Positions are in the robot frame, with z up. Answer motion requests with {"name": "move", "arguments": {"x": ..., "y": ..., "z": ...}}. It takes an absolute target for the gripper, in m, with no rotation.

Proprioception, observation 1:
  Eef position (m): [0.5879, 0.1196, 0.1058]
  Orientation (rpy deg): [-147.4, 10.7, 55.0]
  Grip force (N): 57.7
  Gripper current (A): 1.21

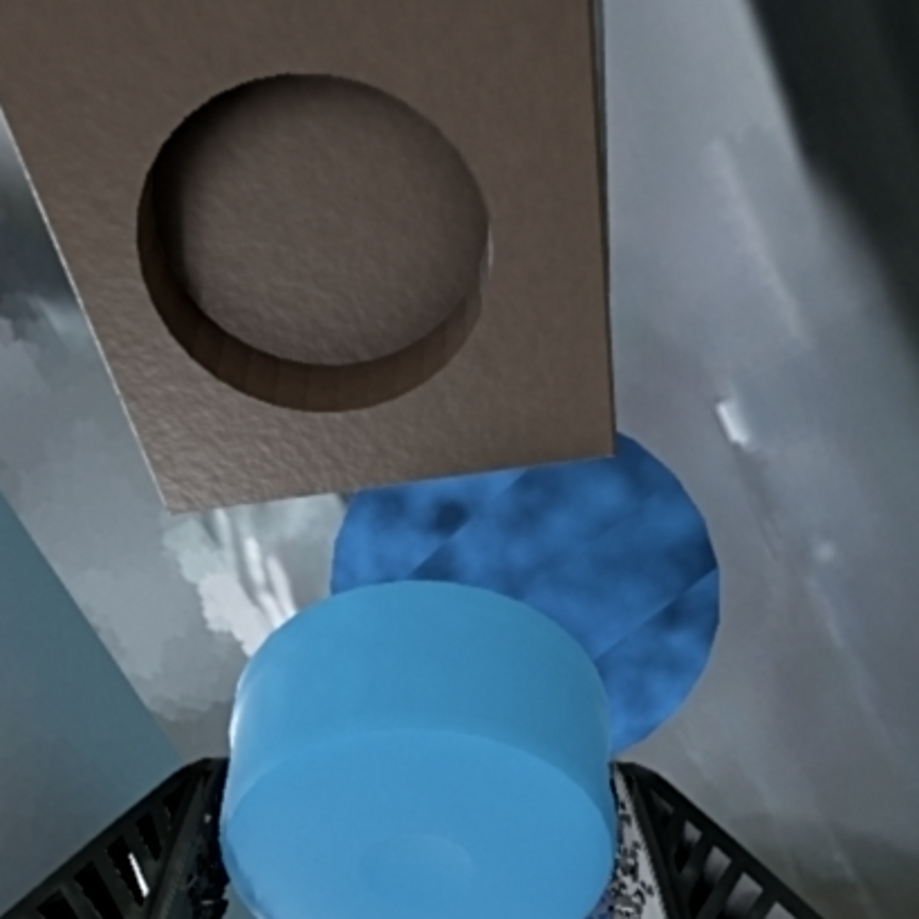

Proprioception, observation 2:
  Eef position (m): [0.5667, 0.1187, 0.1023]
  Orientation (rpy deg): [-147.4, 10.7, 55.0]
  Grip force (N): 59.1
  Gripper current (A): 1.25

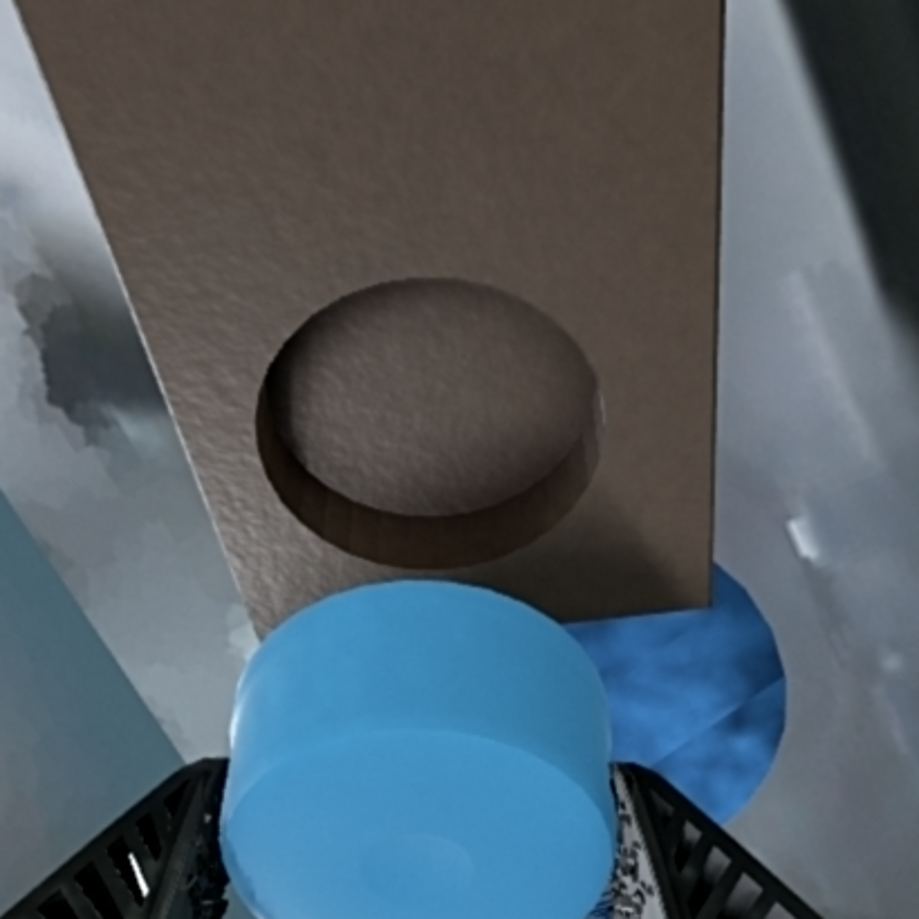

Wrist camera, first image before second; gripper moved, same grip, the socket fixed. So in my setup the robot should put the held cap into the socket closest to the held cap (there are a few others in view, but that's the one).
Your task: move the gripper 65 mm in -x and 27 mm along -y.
{"name": "move", "arguments": {"x": 0.5017, "y": 0.0917, "z": 0.1023}}
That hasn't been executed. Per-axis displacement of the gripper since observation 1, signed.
[-0.0212, -0.0009, -0.0035]
